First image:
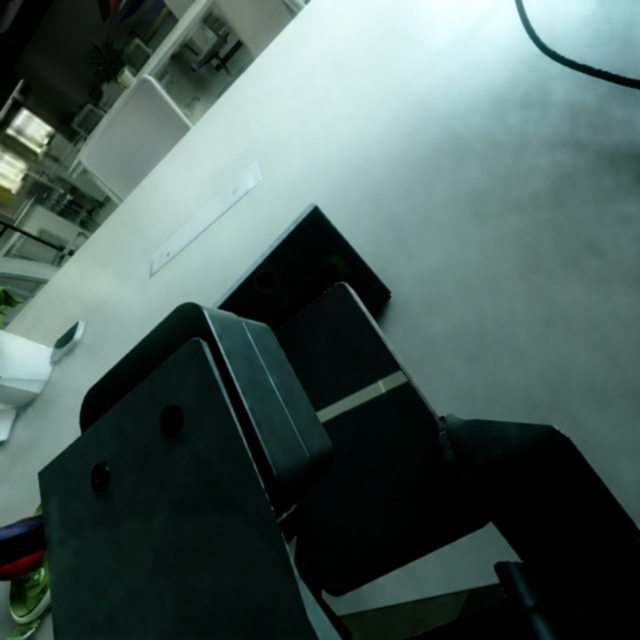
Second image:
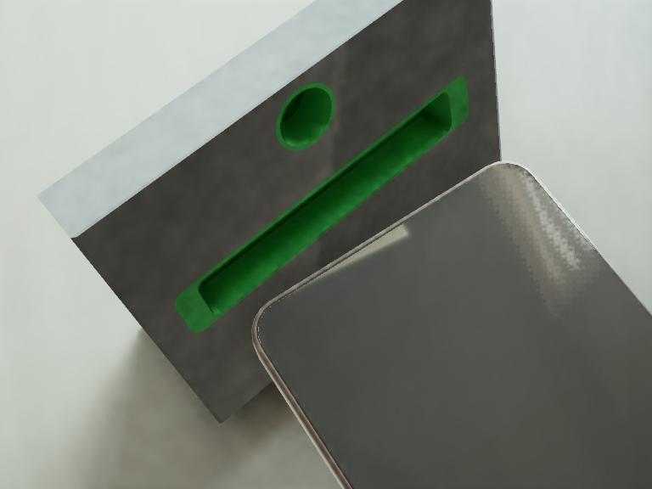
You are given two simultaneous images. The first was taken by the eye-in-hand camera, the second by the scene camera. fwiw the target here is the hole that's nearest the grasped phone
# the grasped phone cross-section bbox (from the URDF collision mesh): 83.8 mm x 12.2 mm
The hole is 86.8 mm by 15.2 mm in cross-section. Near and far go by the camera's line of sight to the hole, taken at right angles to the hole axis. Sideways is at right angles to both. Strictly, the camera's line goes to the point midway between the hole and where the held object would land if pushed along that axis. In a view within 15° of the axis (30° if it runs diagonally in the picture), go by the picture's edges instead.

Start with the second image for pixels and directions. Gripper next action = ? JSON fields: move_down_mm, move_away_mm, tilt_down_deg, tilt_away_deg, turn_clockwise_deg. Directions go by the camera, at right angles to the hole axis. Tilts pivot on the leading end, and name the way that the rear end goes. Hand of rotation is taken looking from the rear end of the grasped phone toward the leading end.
{"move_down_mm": 0.2, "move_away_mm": -0.2, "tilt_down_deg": -14, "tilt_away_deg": -16, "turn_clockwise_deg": -1}
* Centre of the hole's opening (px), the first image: [296, 307]
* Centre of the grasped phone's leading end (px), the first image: [300, 317]
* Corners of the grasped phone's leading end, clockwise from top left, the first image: [257, 344], [337, 279], [345, 288], [268, 350]
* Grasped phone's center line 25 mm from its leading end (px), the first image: [312, 342]
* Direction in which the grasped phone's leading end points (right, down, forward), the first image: [-0.35, -0.69, 0.63]
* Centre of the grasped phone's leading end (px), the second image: [380, 237]
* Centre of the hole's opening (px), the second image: [334, 200]
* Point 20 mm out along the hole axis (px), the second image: [383, 240]
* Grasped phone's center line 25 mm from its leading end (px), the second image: [438, 316]
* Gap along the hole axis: 18 mm
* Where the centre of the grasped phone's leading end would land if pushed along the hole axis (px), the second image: [334, 200]
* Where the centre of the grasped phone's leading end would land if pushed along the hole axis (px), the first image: [296, 307]
